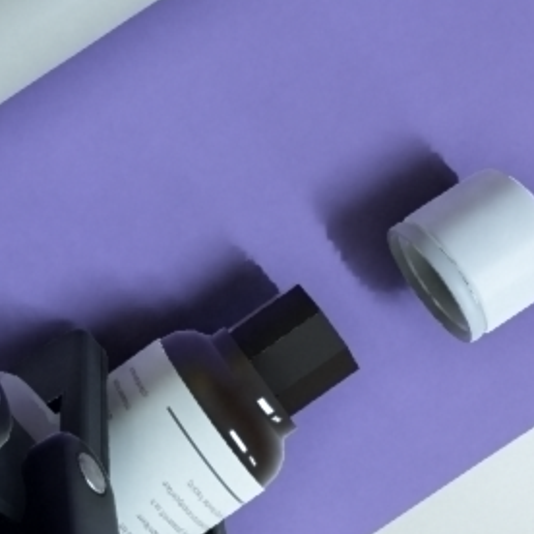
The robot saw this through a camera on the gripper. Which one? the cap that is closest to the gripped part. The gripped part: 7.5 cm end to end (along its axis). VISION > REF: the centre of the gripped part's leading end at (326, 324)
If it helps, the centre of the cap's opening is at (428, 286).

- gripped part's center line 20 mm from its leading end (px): (220, 400)
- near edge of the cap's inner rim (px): (441, 278)
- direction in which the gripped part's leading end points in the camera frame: [0.81, -0.58, -0.03]
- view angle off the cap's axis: 77°
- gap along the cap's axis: 17 mm
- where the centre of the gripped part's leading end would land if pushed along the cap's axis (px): (417, 264)
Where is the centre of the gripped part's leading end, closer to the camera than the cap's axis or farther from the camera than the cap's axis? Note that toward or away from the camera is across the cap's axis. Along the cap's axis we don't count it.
closer
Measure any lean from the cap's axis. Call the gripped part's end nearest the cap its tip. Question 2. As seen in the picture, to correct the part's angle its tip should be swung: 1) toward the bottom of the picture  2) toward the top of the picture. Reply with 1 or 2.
1
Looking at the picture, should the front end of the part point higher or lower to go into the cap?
lower
